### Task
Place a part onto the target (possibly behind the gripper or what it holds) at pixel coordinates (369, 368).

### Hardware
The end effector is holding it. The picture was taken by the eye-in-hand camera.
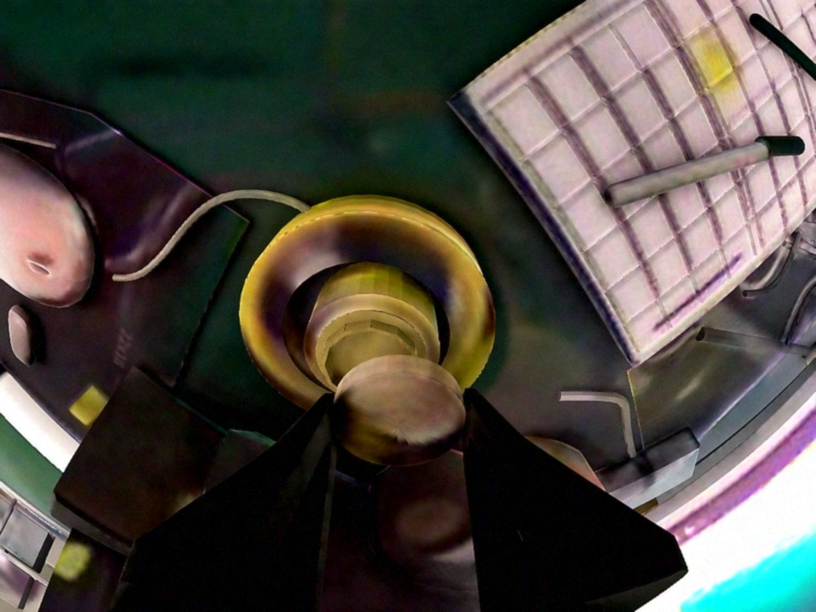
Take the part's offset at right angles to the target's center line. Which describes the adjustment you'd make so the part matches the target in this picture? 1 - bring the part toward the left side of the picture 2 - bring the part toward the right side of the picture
1
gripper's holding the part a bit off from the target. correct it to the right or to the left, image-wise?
to the left
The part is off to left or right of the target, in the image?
Right
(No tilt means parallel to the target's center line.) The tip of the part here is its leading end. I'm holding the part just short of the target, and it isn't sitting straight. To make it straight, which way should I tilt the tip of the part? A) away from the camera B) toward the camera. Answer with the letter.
B
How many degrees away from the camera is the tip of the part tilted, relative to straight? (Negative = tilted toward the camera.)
3°
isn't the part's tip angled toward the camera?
no
